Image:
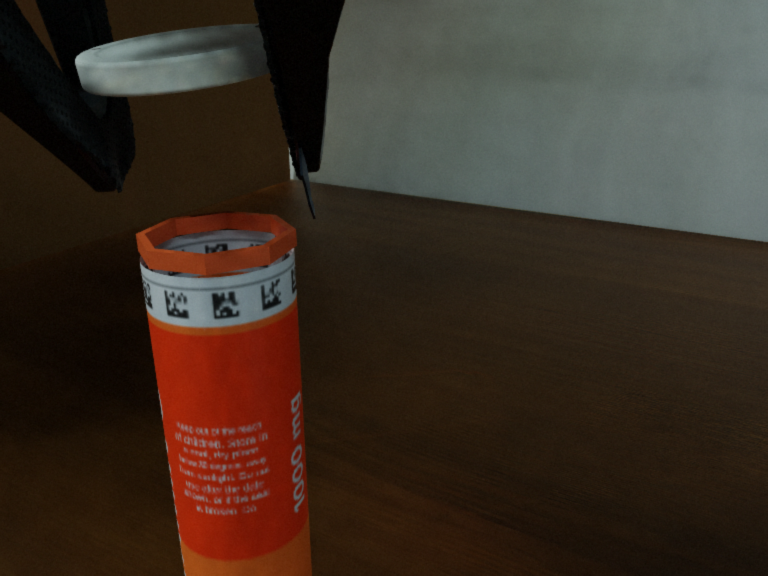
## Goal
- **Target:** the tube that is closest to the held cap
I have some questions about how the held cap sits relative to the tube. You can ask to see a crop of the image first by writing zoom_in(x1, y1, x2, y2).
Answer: zoom_in(10, 0, 400, 390)
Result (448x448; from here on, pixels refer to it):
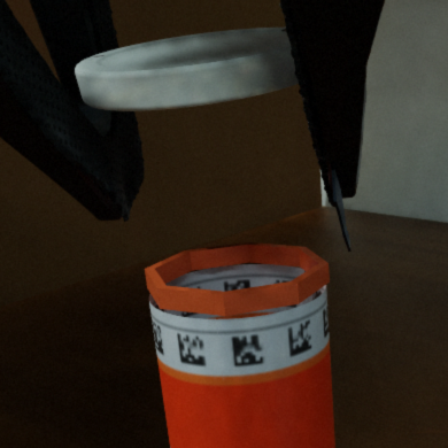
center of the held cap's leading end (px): x=206, y=83
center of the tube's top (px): x=237, y=265
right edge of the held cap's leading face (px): x=322, y=66
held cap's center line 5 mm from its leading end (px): x=198, y=46
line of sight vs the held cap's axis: 81°
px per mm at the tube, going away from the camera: 1.8
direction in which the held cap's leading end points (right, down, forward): [0.10, 0.88, 0.46]
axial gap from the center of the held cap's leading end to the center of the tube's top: 28.0 mm
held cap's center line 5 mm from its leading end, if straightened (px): x=202, y=46
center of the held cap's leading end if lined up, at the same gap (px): x=219, y=81
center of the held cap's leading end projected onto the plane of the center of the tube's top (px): x=225, y=268
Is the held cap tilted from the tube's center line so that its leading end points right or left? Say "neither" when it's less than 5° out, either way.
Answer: right
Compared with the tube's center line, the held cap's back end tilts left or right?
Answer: left
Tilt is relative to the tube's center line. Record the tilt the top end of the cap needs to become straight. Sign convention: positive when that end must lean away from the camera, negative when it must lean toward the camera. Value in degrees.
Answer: 5°
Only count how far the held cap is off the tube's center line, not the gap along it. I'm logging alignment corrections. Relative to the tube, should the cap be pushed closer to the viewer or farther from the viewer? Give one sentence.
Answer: It should be pushed farther from the viewer.
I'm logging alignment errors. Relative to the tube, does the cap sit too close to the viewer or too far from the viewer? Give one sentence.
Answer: It sits too close to the viewer.
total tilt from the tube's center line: 8°
